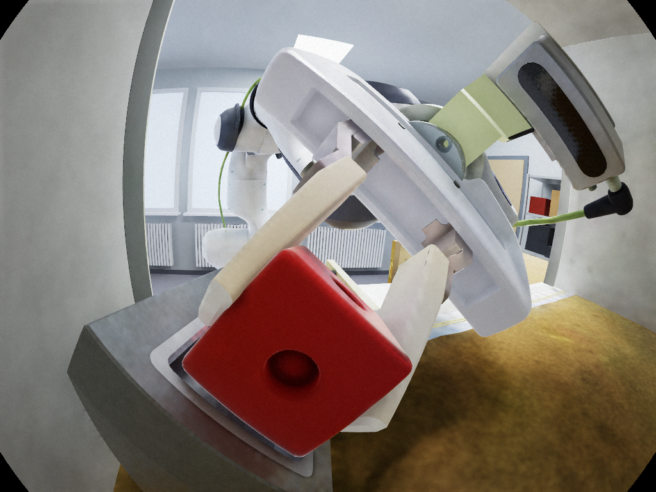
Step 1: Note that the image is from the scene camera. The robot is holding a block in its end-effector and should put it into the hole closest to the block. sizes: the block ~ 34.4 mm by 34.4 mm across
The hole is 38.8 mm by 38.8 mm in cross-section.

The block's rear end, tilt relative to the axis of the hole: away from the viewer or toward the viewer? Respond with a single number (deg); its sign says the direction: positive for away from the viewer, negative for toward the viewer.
1

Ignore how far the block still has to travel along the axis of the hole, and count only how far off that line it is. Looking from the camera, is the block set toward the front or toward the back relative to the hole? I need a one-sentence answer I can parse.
It is set toward the front.

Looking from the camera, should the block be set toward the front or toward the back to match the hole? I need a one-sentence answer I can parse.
It should be set toward the back.

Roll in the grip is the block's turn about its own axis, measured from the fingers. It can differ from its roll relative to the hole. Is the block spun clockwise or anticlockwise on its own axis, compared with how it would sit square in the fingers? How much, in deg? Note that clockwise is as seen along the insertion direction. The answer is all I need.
1° clockwise

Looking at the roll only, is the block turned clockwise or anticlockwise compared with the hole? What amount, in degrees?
2° clockwise

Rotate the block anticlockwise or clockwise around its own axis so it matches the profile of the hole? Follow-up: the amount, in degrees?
2° anticlockwise

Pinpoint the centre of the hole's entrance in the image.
(253, 377)

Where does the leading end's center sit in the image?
(255, 383)

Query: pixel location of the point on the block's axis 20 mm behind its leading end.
(306, 335)

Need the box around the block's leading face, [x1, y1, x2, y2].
[175, 320, 306, 462]

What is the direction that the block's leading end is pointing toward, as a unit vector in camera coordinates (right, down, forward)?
[-0.69, 0.72, 0.01]

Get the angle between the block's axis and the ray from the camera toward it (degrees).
58

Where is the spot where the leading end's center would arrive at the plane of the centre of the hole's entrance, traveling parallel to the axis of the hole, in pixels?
(252, 385)

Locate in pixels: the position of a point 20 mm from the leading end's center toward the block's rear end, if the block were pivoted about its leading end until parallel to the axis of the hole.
(306, 335)

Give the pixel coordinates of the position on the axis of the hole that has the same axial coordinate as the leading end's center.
(255, 375)
